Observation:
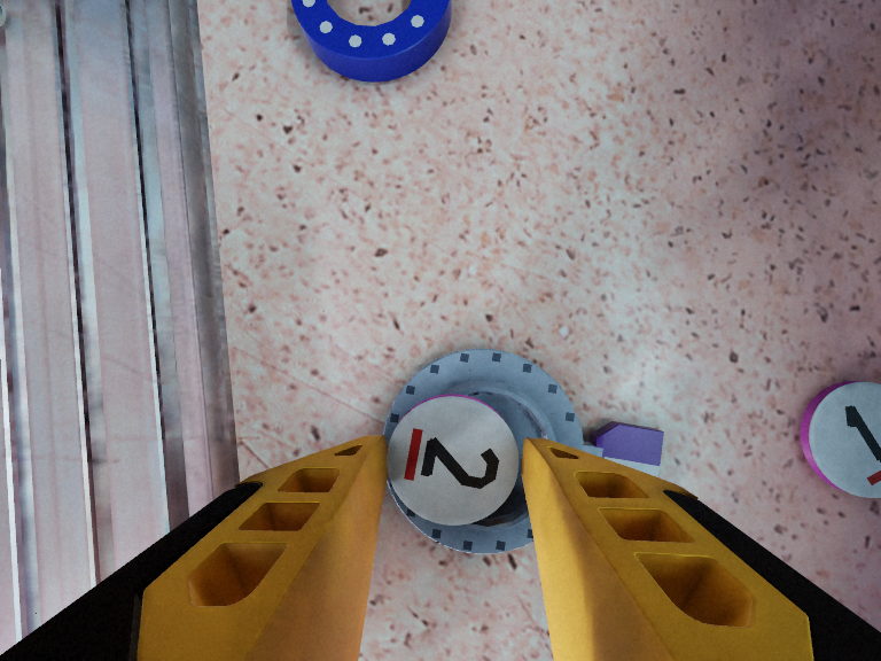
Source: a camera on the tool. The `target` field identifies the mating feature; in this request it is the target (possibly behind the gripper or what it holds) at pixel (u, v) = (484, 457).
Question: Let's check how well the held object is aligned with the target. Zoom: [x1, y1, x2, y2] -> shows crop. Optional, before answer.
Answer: [280, 220, 660, 600]
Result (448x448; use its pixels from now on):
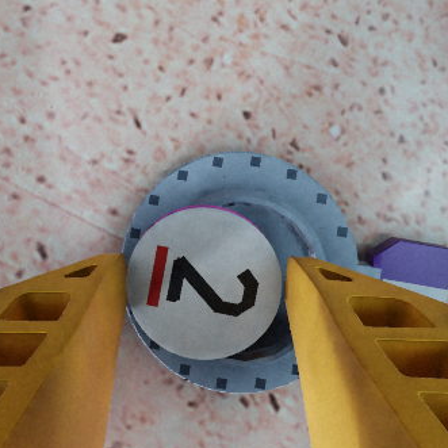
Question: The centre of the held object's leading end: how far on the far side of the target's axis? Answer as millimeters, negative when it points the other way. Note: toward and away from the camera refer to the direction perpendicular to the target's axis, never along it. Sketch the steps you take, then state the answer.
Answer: Leading end at [203, 278], target at [241, 280]
Gap along the axis ≈ 5.1 mm
Pushed straight on, it lands at [203, 271]
Its miss has a component of 15.3 px towards the camera
Scale that way ≈ 3.65 px/mm
Offset = 15.3 / 3.65 = 4.2 mm
Answer: -4.2
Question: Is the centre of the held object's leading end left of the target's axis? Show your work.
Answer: Leading end at [203, 278], target at [241, 280]
Gap along the axis ≈ 5.1 mm
Pushed straight on, it lands at [203, 271]
Its miss has a component of 36.4 px left
Scale that way ≈ 3.57 px/mm
Offset = 36.4 / 3.57 = 10.2 mm
Answer: yes
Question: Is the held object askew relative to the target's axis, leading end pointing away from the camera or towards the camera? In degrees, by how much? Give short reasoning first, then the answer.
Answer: If it were straight, the held object would be seen about 20° from end-on
It's seen about 26° from end-on
Its rear end leans 26 - 20 = 6° away from the camera, so its leading end points towards the camera
Answer: 6° towards
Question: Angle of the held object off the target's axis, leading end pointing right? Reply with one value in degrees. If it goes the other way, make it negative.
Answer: 2
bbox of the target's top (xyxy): [157, 195, 326, 367]
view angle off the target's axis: 21°
